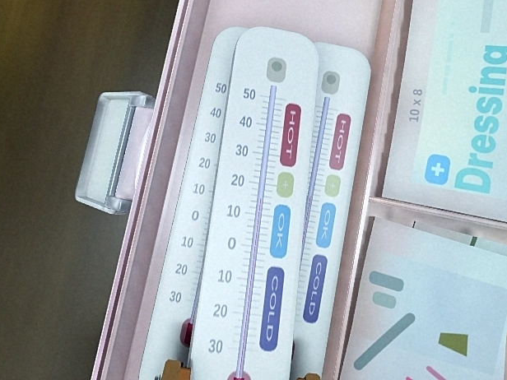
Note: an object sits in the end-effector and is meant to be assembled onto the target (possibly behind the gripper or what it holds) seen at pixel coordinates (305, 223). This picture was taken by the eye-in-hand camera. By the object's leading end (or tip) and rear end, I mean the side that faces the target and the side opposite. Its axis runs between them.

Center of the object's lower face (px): (252, 231)
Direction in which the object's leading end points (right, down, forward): [-0.14, 0.20, 0.97]
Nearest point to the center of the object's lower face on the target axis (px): (312, 227)

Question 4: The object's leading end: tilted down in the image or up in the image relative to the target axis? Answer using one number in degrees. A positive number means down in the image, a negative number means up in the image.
5

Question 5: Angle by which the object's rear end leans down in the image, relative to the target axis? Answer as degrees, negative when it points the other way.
-5

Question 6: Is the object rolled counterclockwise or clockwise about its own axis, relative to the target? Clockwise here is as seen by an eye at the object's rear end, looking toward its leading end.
Counterclockwise

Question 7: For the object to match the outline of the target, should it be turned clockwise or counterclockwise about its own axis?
Clockwise

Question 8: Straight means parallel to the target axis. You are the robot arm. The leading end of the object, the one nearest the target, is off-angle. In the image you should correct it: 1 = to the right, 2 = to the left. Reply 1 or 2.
1

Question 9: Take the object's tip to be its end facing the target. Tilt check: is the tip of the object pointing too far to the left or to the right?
left

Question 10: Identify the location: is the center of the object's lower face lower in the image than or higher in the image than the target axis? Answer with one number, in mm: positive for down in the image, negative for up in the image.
1.5
